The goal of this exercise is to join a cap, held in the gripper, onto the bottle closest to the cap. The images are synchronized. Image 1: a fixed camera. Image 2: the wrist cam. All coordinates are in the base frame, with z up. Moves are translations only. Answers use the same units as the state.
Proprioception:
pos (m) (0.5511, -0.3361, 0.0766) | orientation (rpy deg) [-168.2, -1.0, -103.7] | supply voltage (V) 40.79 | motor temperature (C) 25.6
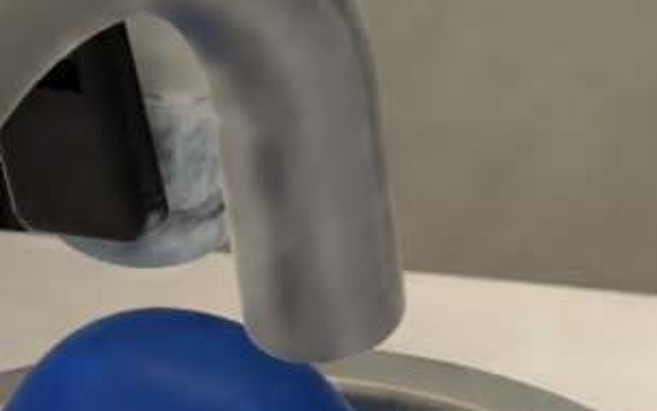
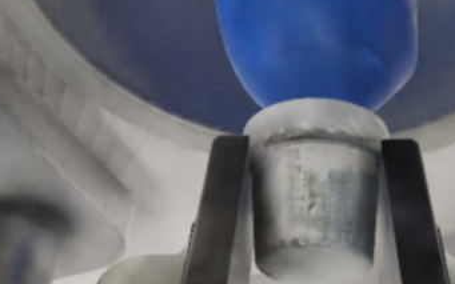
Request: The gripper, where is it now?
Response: (0.5511, -0.3361, 0.0766)
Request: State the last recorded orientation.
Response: [-168.2, -1.0, -103.7]
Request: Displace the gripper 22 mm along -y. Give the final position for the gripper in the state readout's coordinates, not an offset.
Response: (0.5511, -0.3581, 0.0766)
